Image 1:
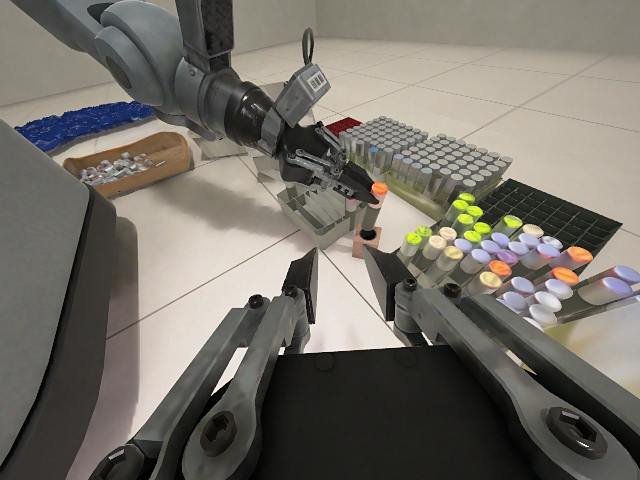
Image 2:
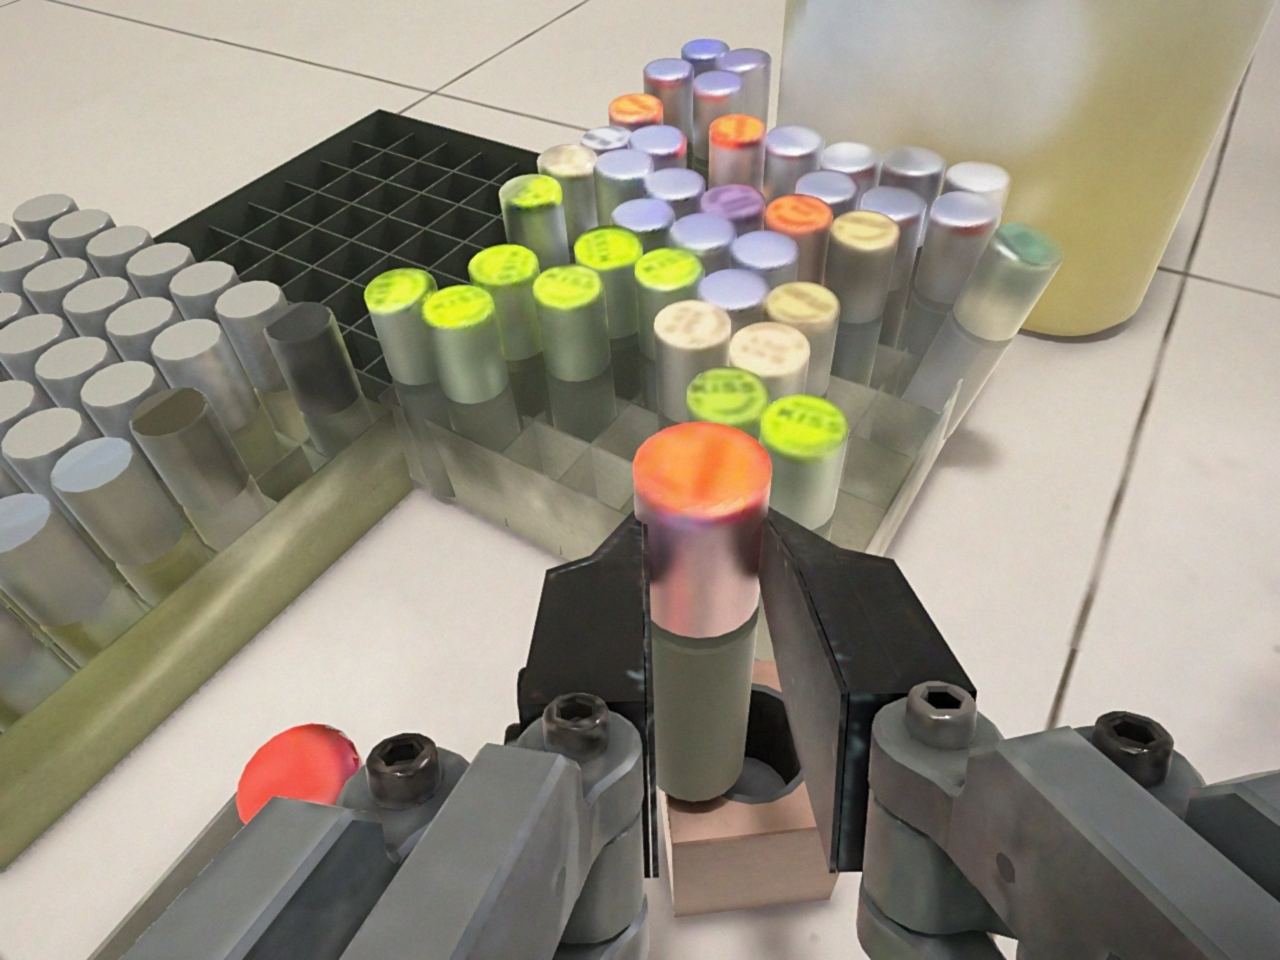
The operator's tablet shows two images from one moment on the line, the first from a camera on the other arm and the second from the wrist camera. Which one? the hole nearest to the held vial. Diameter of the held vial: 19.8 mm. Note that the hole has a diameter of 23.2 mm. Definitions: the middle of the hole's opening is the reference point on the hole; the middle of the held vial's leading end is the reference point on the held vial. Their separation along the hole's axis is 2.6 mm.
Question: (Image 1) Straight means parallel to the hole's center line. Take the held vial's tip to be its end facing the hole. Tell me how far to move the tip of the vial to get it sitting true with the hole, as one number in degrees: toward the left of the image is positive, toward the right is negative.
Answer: -6°

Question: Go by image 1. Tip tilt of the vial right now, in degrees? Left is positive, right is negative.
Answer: +6°

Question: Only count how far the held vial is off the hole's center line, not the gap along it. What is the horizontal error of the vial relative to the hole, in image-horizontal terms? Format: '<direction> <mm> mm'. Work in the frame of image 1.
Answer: left 3.2 mm

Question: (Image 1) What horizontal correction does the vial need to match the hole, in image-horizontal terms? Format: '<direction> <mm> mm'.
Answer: right 3.2 mm

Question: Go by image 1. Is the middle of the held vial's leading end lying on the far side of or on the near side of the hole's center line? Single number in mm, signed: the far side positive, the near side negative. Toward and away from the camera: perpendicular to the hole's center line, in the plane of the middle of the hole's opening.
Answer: 12.4

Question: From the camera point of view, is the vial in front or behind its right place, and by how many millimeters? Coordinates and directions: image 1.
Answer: Behind, 12.4 mm

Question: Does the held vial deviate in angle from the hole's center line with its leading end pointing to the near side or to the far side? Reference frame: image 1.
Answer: Far side

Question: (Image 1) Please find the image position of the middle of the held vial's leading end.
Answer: (367,226)

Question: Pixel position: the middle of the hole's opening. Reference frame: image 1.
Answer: (368,234)

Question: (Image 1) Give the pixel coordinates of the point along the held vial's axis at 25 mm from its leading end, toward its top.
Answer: (370,216)

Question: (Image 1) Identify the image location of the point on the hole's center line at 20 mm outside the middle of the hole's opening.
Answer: (369,225)

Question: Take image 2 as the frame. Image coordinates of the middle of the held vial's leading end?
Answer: (693,759)

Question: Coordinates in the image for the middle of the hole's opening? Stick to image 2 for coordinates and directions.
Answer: (749,740)

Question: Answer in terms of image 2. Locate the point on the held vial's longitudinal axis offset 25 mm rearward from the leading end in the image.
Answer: (695,685)

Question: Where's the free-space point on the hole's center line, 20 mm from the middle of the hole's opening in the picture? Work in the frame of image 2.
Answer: (754,692)

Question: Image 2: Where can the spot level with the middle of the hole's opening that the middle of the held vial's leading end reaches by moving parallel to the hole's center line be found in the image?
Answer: (693,765)

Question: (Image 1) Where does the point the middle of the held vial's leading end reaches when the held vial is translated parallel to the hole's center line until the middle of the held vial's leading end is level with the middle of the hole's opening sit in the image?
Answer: (366,227)
